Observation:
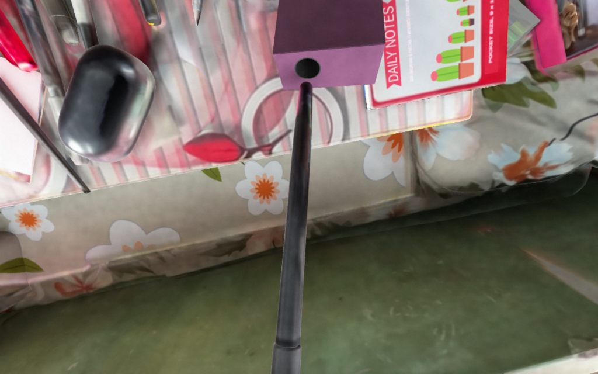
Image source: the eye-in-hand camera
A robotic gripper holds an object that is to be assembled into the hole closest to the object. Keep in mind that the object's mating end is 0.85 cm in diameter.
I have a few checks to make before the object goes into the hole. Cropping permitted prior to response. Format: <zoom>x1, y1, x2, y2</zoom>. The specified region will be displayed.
<zoom>250, 50, 360, 160</zoom>
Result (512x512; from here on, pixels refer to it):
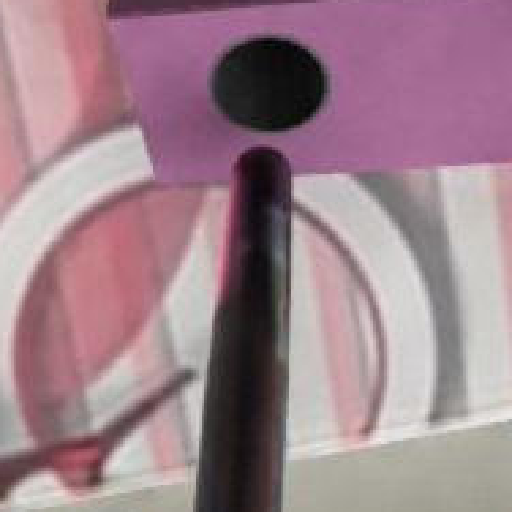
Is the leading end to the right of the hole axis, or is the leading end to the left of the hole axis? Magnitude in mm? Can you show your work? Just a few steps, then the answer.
Leading end at [263, 164], hole at [269, 87]
Gap along the axis ≈ 8.3 mm
Pushed straight in, it lands at [266, 107]
Its miss has a component of 2.1 px left
Scale that way ≈ 8.36 px/mm
Offset = 2.1 / 8.36 = 0.3 mm
=> 0.3 mm left
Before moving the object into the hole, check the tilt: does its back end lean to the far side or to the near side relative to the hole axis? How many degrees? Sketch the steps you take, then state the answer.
Leading end at [263, 164]
30 mm back along its center line: [247, 380]
If it were straight, that would be at [250, 388]
The difference has a component of 7.5 px to the near side
At about 4.82 px/mm, that's 7.5 / 4.82 = 1.6 mm
Its back end leans asin(1.6 / 30) = 3° that way, so its leading end points to the far side
=> 3° to the near side
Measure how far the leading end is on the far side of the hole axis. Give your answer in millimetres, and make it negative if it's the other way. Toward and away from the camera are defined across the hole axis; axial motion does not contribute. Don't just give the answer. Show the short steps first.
Leading end at [263, 164], hole at [269, 87]
Gap along the axis ≈ 8.3 mm
Pushed straight in, it lands at [266, 107]
Its miss has a component of 20.6 px to the far side
Scale that way ≈ 6.8 px/mm
Offset = 20.6 / 6.8 = 3.0 mm
=> 3.0
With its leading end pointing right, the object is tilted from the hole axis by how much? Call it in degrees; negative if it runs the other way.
1
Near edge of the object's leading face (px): [264, 139]
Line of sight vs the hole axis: 44°
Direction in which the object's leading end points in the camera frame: [0.07, -0.94, 0.33]
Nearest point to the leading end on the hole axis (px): [266, 144]
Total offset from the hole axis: 3.0 mm
